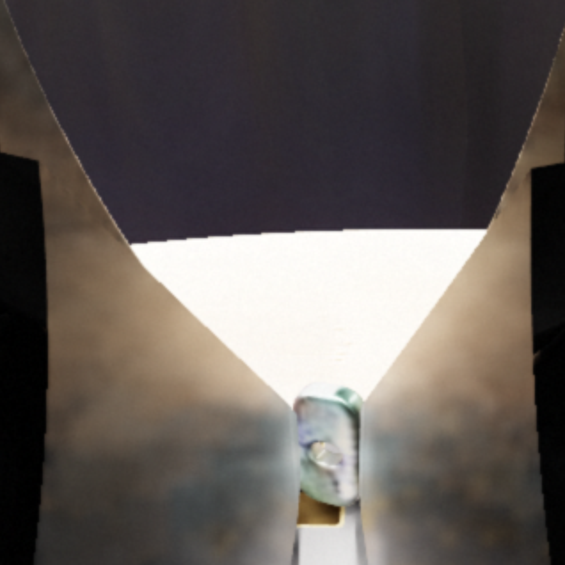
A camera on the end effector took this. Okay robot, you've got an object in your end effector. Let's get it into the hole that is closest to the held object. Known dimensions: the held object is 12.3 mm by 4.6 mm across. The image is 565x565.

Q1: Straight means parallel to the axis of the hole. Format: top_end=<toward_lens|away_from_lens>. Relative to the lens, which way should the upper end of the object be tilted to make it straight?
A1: top_end=toward_lens
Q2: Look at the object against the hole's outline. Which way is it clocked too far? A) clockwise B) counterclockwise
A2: A
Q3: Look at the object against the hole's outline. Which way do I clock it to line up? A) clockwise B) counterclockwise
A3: B
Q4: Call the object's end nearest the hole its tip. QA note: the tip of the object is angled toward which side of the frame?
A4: Left
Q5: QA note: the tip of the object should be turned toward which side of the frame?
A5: Right
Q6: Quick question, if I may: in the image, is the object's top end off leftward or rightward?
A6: It is off 2° rightward.
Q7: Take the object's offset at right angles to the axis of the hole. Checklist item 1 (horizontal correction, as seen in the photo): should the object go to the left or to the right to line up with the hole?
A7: Left
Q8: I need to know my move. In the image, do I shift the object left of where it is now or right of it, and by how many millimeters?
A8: Left of it, 6.3 mm
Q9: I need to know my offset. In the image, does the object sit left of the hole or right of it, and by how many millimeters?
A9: Right of it, 6.3 mm
